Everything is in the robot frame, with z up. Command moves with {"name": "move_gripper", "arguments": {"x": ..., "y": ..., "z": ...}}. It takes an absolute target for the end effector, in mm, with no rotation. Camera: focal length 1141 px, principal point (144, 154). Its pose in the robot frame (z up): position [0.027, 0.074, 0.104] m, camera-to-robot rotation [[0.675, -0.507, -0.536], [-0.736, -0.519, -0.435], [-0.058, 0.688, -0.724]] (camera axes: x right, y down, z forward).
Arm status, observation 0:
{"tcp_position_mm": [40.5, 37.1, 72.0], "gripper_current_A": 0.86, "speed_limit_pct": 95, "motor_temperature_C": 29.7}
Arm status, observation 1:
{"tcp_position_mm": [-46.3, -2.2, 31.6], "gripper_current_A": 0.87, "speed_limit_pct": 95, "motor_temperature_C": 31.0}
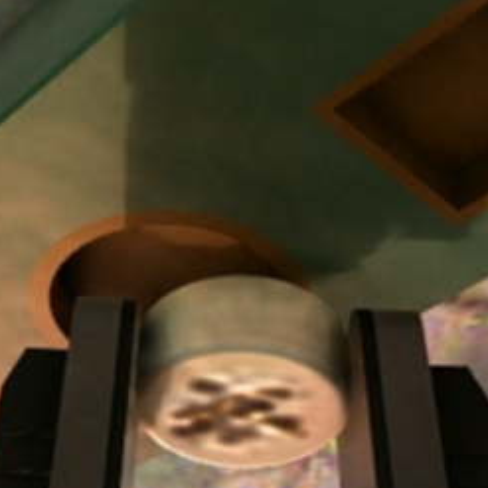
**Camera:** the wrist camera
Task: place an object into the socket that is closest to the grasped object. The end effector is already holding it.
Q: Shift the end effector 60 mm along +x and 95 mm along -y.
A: {"name": "move_gripper", "arguments": {"x": 13.7, "y": -97.2, "z": 31.6}}
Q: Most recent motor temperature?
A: 31.0 C
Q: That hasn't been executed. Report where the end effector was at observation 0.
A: [40.5, 37.1, 72.0]
